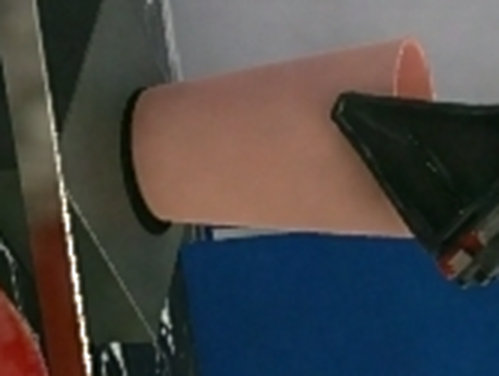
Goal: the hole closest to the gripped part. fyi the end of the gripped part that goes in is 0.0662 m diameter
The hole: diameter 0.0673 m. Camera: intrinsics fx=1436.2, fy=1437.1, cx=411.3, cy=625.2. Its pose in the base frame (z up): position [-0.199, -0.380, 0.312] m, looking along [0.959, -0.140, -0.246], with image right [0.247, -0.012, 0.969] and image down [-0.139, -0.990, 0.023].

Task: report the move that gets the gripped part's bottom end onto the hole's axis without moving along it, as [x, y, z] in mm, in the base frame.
[-5.4, -4.5, 0.0]
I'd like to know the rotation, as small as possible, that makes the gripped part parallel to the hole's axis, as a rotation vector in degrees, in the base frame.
[0, 0, 0]
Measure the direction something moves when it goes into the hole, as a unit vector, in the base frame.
[0.00, 0.00, -1.00]
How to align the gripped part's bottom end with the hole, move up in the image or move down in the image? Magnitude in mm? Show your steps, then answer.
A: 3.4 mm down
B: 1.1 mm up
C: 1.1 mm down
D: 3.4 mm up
Leading end at [156, 155], hole at [151, 162]
Gap along the axis ≈ 0.7 mm
Pushed straight in, it lands at [155, 155]
Its miss has a component of 7.5 px up in the image
Scale that way ≈ 2.21 px/mm
Offset = 7.5 / 2.21 = 3.4 mm
Final answer: A
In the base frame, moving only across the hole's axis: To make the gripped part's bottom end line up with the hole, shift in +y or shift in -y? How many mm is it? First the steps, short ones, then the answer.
Move down in the image ≈ 3.4 mm, along [0.19, -0.98, 0.00]
Move away from the camera ≈ -6.1 mm, along [0.98, 0.19, 0.00]
y: 3.4 × -0.98 + -6.1 × 0.19 = -4.5 mm
Final answer: 4.5 mm -y
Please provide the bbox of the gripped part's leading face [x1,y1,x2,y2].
[129, 88, 181, 220]
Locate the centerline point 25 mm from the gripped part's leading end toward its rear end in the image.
[205, 152]
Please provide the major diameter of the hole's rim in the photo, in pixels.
149
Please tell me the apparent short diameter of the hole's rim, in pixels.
57
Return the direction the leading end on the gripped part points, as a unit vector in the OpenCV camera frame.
[-0.97, -0.03, 0.24]
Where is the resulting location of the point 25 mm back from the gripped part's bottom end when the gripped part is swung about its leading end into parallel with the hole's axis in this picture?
[205, 152]
